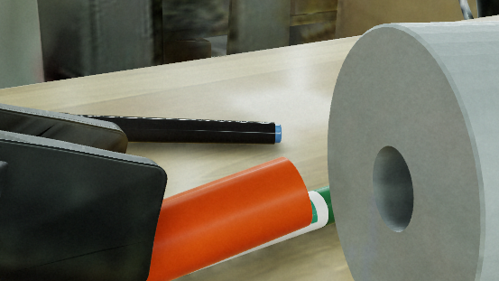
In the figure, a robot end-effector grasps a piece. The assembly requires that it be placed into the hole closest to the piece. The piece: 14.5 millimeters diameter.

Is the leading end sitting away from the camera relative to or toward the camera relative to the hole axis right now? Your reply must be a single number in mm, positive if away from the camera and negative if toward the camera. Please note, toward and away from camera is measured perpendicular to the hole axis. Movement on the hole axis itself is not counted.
9.4

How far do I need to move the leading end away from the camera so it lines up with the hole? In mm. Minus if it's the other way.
-9.4

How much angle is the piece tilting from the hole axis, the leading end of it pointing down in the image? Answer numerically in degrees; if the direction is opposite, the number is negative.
-13

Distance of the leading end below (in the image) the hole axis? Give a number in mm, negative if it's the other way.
-2.1

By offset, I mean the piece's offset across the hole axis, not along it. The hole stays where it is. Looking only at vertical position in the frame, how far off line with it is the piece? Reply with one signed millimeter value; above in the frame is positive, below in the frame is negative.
+2.1 mm

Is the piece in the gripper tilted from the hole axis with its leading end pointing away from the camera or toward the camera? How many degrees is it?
Toward, 3 degrees

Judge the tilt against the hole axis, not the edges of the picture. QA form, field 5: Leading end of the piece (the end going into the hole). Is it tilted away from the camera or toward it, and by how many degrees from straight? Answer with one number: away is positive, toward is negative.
-3°
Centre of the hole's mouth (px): [392, 189]
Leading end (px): [295, 191]
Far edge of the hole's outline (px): [373, 191]
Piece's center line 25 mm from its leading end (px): [171, 238]
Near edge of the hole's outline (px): [412, 186]
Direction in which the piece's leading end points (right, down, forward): [0.82, -0.36, 0.45]
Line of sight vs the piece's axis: 73 degrees

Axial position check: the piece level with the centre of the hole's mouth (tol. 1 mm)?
No
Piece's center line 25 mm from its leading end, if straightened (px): [165, 208]
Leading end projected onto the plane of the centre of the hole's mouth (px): [370, 181]
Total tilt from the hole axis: 13 degrees
